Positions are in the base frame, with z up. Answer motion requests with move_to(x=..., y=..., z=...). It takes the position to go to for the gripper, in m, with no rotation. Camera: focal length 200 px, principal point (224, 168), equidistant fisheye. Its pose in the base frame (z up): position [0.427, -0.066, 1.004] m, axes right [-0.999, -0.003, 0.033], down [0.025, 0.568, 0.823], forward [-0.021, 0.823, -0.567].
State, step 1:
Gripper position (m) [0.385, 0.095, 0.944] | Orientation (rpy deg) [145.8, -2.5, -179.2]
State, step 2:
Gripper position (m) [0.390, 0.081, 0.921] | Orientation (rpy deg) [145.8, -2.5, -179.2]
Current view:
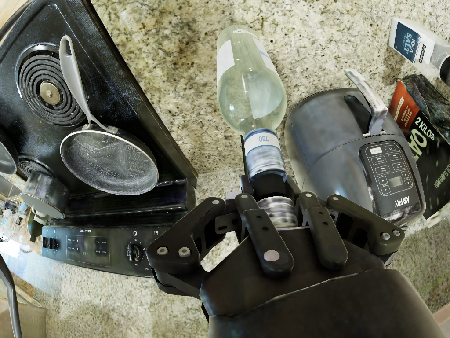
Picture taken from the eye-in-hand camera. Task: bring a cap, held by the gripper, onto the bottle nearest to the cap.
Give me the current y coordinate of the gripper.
0.081 m
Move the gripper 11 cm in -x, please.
move_to(x=0.280, y=0.081, z=0.921)
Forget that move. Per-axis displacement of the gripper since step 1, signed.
[0.005, -0.014, -0.023]
